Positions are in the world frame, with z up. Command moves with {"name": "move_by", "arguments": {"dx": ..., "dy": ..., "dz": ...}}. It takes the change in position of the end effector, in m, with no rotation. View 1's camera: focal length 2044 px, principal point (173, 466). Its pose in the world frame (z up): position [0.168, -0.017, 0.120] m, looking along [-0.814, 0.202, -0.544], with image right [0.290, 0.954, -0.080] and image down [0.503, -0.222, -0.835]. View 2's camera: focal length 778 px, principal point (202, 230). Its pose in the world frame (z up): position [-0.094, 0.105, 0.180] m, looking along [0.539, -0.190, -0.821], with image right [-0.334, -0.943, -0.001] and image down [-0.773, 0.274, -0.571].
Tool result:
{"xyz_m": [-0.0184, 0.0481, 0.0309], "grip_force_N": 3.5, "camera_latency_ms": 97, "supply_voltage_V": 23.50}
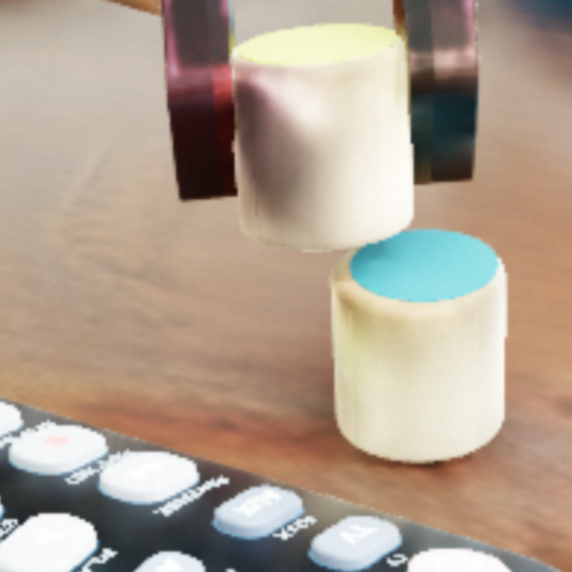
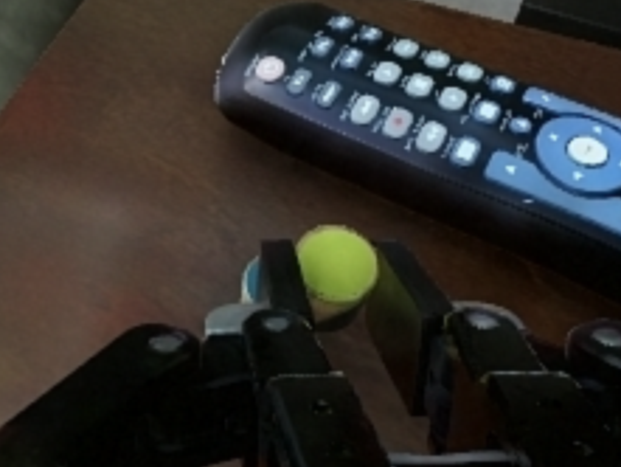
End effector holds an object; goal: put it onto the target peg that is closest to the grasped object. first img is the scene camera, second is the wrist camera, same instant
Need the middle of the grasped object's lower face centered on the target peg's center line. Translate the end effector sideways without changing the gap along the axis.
{"name": "move_by", "arguments": {"dx": 0.0087, "dy": 0.0067, "dz": 0.0000}}

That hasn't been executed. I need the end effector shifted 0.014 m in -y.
{"name": "move_by", "arguments": {"dx": 0.0000, "dy": -0.0140, "dz": 0.0000}}
